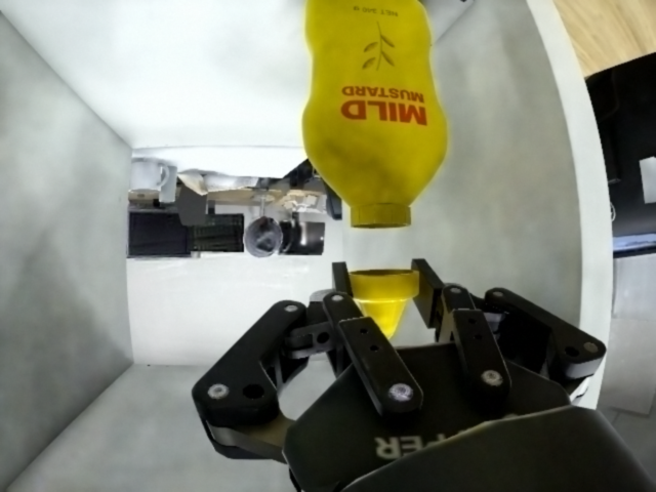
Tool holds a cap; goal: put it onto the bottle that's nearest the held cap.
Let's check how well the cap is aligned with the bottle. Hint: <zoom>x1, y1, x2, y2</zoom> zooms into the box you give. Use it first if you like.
<zoom>290, 180, 480, 370</zoom>
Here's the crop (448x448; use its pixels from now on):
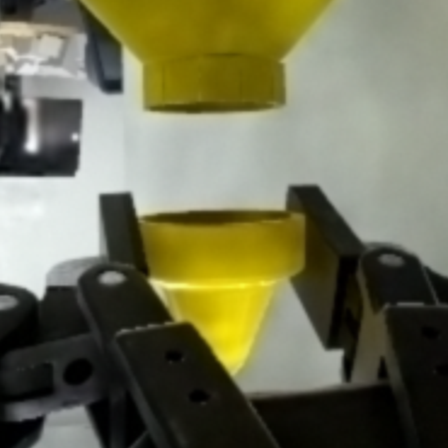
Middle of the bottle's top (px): [213, 108]
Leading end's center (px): [216, 216]
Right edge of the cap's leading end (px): [304, 214]
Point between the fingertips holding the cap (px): [207, 226]
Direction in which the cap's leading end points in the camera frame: [-0.03, -1.00, 0.00]
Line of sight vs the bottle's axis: 84.8 degrees
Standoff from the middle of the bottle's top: 24 mm
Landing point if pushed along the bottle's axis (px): [214, 105]
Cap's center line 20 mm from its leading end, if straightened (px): [217, 307]

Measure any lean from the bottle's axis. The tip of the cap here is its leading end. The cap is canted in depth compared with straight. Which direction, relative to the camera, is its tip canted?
Toward the camera

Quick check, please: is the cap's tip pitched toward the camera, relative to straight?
Yes

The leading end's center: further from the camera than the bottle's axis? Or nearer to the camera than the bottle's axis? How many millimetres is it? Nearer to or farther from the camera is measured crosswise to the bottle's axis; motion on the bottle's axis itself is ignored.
Hard to tell from this view: somewhere between 21 mm nearer and 4 mm further. A closer look or another angle would help.
